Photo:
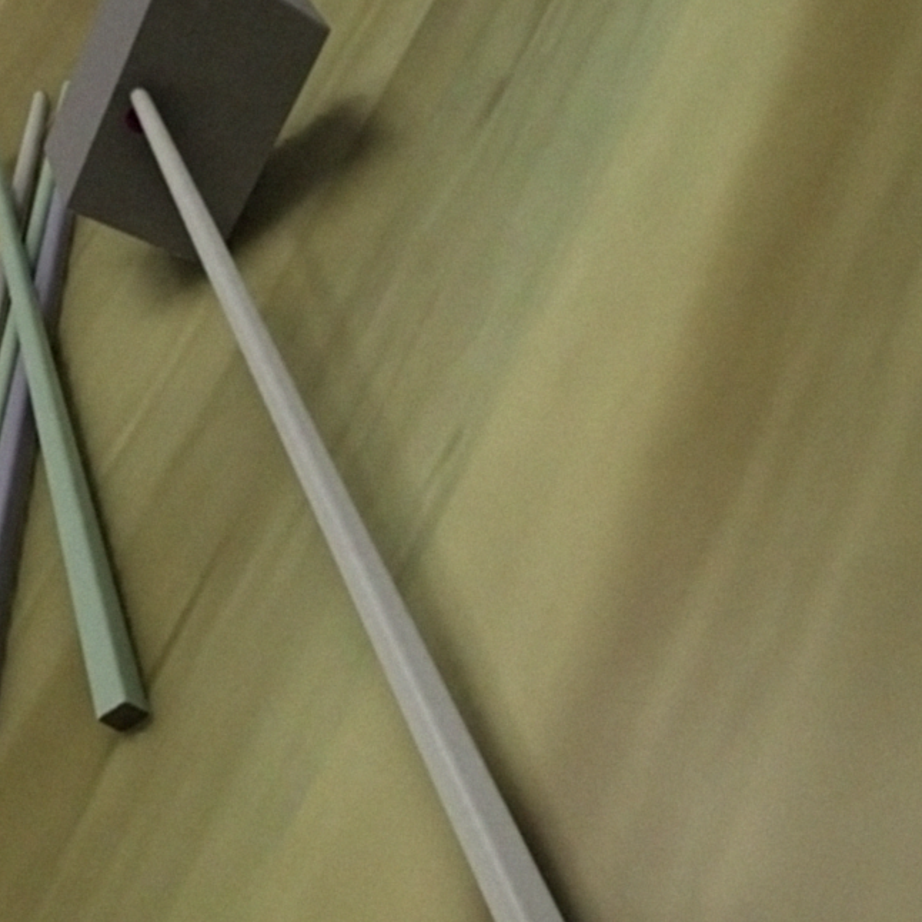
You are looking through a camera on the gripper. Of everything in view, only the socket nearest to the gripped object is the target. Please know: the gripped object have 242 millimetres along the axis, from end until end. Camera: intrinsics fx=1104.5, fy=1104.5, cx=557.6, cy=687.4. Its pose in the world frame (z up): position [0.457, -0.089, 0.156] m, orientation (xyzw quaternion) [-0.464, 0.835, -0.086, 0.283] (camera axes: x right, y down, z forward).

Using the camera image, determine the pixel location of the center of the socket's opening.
(138, 120)
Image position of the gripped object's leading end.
(139, 95)
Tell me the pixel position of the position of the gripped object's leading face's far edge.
(142, 103)
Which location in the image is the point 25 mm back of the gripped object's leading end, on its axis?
(170, 162)
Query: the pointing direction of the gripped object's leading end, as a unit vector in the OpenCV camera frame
[-0.43, -0.80, 0.42]
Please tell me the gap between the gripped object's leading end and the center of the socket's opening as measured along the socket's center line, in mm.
1
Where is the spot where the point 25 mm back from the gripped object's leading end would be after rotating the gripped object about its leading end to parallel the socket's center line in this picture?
(162, 146)
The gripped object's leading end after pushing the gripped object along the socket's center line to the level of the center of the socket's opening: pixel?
(137, 92)
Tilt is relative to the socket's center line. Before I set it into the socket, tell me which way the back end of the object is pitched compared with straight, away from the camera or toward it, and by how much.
Away from the camera by 9°
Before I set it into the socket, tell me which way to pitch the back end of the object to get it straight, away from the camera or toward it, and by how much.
Toward the camera by 9°
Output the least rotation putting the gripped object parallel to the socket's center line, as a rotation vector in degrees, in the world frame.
[0, 9, 2]
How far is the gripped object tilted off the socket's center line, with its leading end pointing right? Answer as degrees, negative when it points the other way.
0
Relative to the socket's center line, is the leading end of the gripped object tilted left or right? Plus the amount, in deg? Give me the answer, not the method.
0°
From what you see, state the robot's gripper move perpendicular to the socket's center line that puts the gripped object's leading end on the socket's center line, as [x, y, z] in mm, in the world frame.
[0.0, 4.0, -4.5]
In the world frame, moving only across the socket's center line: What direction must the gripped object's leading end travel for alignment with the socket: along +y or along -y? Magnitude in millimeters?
4 mm +y
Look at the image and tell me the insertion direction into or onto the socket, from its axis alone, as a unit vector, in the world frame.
[1.00, 0.00, 0.00]
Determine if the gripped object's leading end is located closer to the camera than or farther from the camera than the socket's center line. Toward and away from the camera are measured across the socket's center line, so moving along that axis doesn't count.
closer
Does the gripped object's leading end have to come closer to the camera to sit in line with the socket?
no
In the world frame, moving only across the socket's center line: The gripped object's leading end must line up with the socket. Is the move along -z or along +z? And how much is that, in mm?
5 mm -z
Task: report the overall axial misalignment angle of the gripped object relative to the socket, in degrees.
9
